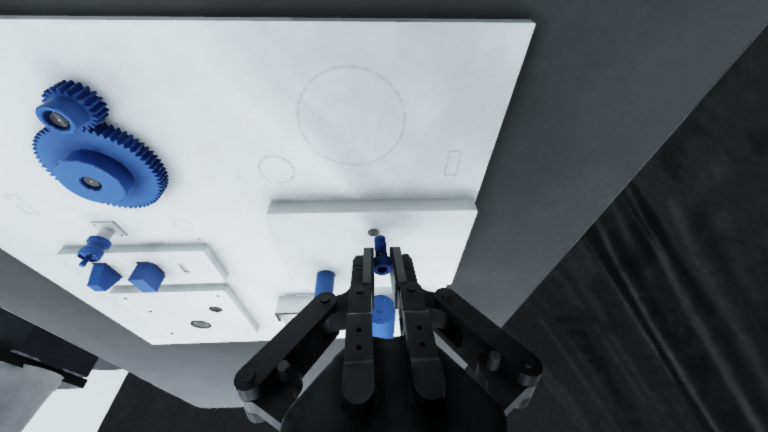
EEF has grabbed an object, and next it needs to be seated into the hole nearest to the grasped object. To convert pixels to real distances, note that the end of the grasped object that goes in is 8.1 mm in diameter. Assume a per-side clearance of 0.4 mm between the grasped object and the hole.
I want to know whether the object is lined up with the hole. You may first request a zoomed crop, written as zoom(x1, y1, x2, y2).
zoom(340, 200, 440, 300)
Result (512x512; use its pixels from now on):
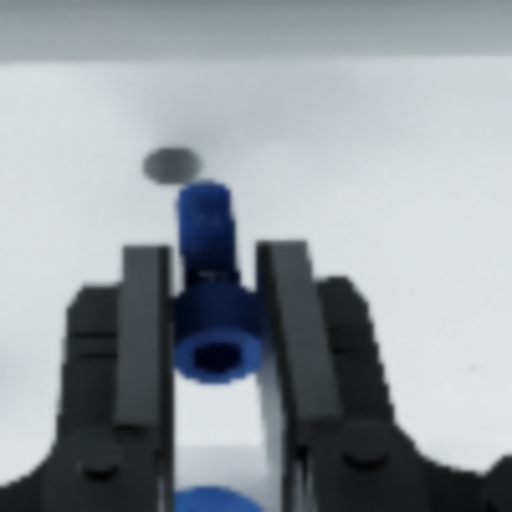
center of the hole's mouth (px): (172, 167)
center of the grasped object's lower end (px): (203, 196)
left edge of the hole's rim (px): (141, 168)
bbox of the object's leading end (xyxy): [174, 177, 231, 215]
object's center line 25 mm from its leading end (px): (217, 338)
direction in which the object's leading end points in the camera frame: [-0.08, -0.69, 0.72]
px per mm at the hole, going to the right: 6.7
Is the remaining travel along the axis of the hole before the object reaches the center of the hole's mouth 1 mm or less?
no
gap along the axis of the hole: 8 mm
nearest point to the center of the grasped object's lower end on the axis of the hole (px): (173, 207)
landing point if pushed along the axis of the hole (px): (201, 156)
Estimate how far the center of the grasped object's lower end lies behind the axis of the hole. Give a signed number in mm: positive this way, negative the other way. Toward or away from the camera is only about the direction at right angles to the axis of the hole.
-2
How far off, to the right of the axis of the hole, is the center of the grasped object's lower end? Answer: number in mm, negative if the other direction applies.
+4
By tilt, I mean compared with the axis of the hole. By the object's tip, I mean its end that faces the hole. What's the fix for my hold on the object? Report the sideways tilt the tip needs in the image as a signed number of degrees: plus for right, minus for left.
2°
